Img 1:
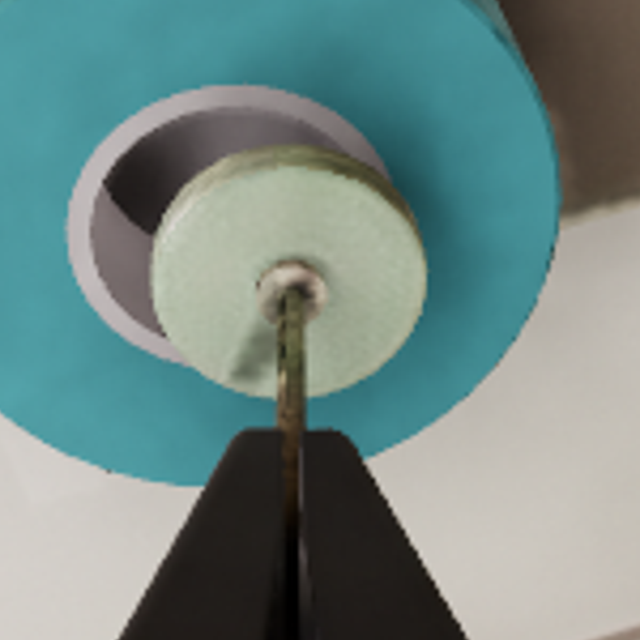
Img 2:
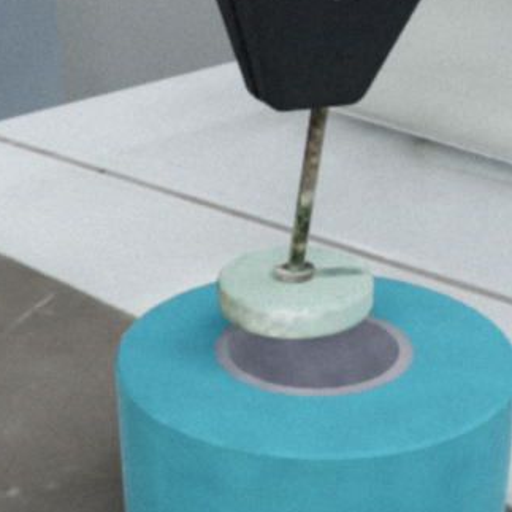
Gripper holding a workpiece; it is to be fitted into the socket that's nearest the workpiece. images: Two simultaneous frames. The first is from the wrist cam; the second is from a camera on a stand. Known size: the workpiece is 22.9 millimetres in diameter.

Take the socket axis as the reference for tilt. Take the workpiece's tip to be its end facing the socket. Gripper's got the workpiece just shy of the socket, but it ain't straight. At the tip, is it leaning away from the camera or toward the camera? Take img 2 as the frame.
Away
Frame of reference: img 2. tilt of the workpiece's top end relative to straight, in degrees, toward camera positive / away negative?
+2°
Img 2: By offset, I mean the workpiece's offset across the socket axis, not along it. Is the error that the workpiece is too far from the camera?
Yes
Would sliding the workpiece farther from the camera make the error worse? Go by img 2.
Yes
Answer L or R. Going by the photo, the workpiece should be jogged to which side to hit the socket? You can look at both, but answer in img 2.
R
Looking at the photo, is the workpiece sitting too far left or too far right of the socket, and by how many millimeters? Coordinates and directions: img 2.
Too far left, 2.8 mm
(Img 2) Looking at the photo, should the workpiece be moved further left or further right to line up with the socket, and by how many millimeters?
Further right, 2.8 mm
